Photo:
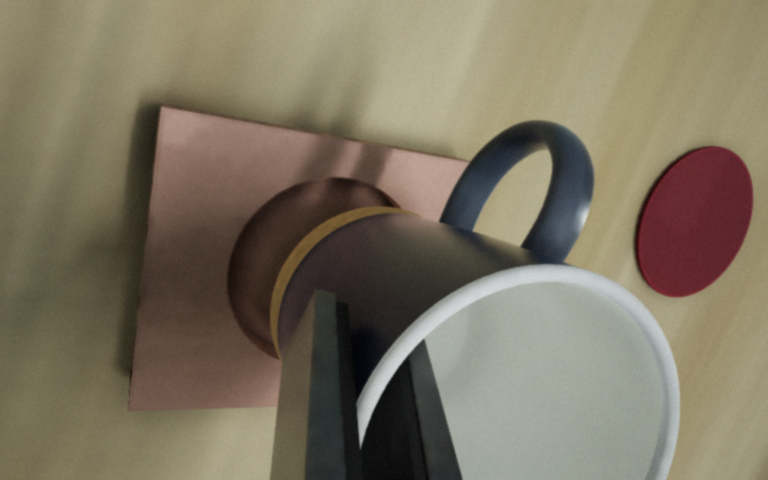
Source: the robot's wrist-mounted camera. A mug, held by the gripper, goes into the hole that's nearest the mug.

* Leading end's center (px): (374, 309)
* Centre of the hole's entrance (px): (329, 275)
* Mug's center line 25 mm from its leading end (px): (397, 331)
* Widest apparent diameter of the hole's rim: 201 px
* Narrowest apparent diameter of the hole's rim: 179 px
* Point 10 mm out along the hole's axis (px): (337, 284)
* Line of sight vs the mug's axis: 25 degrees
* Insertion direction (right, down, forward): [-0.38, -0.27, 0.88]
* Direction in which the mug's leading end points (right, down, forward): [-0.32, -0.17, 0.93]
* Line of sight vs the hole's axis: 26 degrees
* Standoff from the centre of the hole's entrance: 20.0 mm
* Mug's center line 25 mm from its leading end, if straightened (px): (402, 338)
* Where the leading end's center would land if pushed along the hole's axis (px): (356, 290)
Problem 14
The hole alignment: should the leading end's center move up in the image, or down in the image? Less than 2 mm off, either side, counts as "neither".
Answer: Up
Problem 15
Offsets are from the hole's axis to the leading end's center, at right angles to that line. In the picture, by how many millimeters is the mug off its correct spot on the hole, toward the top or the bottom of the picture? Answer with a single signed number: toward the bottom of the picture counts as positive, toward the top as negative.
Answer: +7.7 mm
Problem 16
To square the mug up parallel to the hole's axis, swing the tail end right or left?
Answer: Right
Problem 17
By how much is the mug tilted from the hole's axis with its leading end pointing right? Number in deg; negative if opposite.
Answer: +3
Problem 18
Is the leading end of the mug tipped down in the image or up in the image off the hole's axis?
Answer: Down
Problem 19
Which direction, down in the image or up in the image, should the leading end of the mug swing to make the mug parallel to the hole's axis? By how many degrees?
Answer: 6 degrees up
